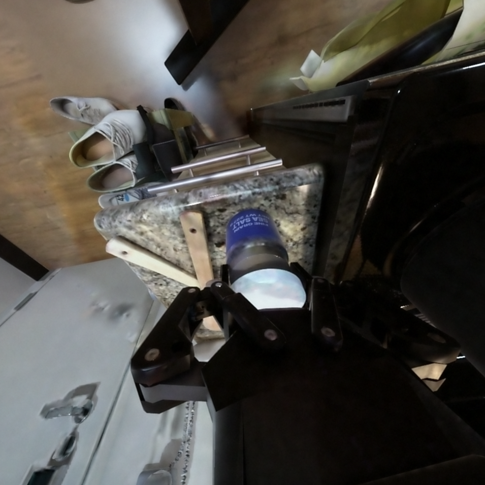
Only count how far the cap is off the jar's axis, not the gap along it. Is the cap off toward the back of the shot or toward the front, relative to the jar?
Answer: Toward the back
